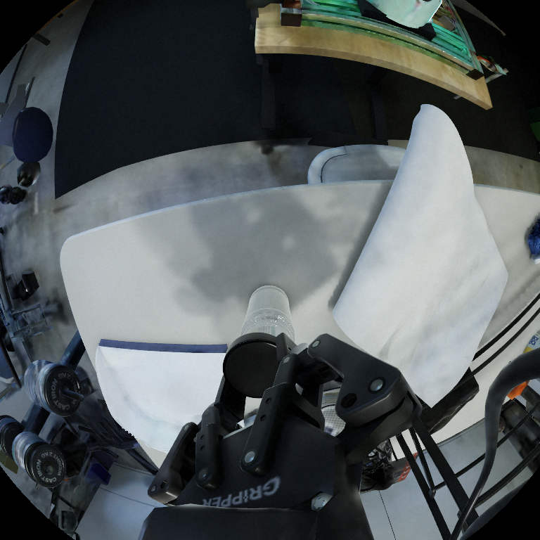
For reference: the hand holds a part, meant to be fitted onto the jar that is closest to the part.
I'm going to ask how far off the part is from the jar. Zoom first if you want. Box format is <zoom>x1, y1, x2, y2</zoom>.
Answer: <zoom>210, 290, 330, 410</zoom>
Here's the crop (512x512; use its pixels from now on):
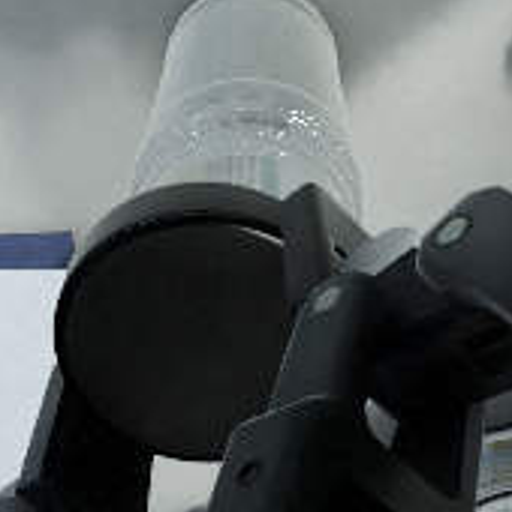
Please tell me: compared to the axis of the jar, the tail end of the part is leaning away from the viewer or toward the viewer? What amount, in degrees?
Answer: 6° toward
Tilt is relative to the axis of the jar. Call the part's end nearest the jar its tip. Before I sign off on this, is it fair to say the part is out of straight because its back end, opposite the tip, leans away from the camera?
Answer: No
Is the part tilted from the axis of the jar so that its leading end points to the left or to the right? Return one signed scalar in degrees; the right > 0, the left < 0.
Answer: -1
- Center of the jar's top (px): [244, 240]
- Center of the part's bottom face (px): [206, 310]
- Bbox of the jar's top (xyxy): [132, 140, 357, 329]
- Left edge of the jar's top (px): [131, 231]
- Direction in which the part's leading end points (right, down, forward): [-0.02, -0.11, 0.99]
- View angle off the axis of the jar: 31°
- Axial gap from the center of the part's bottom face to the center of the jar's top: 21.4 mm
